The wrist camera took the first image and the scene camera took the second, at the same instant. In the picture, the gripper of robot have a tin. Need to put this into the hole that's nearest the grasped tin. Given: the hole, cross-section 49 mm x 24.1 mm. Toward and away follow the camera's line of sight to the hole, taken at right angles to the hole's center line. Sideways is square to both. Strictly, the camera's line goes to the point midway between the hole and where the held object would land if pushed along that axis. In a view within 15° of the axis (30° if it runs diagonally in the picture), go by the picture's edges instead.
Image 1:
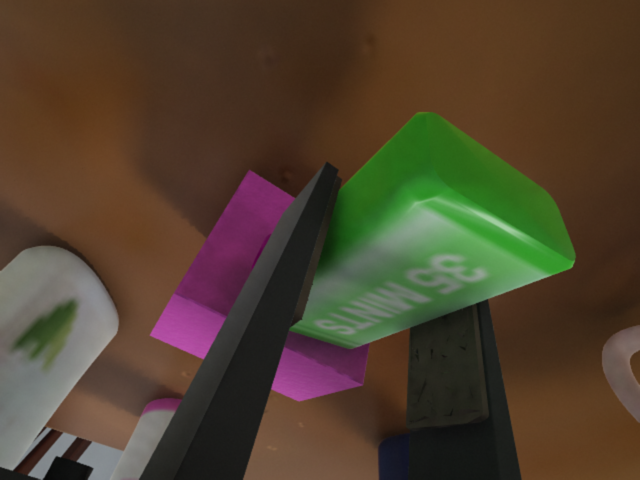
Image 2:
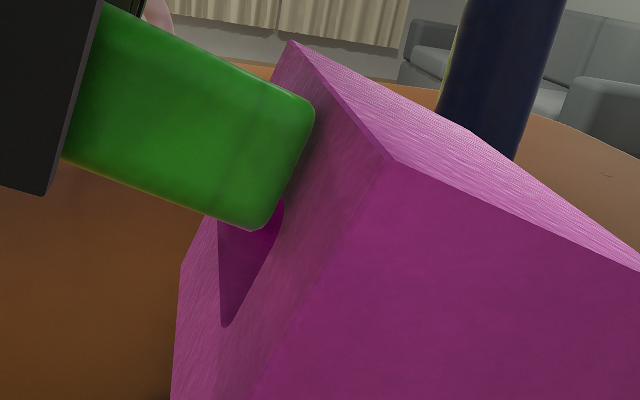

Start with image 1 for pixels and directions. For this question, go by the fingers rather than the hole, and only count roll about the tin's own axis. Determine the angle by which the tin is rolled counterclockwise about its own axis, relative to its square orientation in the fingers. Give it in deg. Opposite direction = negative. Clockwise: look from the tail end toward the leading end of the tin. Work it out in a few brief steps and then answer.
Across its leading end, its midline runs from (304, 336) to (311, 283)
Square in the fingers, that would run from (299, 335) to (315, 285)
So it's rolled about 10° counterclockwise
=> 10
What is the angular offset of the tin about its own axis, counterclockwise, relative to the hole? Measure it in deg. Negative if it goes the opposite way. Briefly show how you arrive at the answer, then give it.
Across its leading end, its midline runs from (304, 336) to (311, 283)
Matched to the hole, that would run from (299, 335) to (315, 285)
So it's rolled about 10° counterclockwise
=> 10
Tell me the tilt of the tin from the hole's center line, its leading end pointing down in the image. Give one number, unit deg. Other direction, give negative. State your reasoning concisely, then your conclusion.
Leading end at (308, 308)
50 mm back along its center line: (394, 256)
If it were straight, that would be at (392, 253)
The difference has a component of 2.7 px down in the image
At about 3.55 px/mm, that's 2.7 / 3.55 = 0.8 mm
Its tail end leans asin(0.8 / 50) = 1° that way, so its leading end points up in the image
=> -1
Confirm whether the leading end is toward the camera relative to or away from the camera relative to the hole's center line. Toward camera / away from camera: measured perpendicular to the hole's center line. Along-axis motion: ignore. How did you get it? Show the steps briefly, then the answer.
Image 1: leading end at (308, 308), hole at (310, 280)
Image 2: leading end at (267, 147), hole at (243, 211)
Let g be the gap along the axis, d the offset away from image 1's camera, and s the offset downward in image 1
s ≈ 8.8 mm
In image 1 it looks -7.5 mm out along the axis: 0.61 g + 0.79 d - 0.04 s = -7.5
In image 2 it looks 0.0 mm out along the axis: 0.97 g + 0.19 d + 0.13 s = 0.0
Solving: g = 0.7 mm, d = -9.6 mm
=> Toward
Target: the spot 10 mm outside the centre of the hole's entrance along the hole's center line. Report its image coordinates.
(322, 270)
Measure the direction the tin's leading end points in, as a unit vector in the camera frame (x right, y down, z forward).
[-0.52, 0.45, 0.73]
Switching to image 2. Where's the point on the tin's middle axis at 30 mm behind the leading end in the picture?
(108, 78)
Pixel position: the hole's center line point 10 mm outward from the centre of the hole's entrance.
(194, 192)
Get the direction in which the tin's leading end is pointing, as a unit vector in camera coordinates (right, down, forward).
[0.87, 0.36, 0.34]
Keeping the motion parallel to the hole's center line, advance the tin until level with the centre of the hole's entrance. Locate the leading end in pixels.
(271, 149)
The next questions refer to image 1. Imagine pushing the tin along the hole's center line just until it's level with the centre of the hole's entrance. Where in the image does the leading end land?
(307, 309)
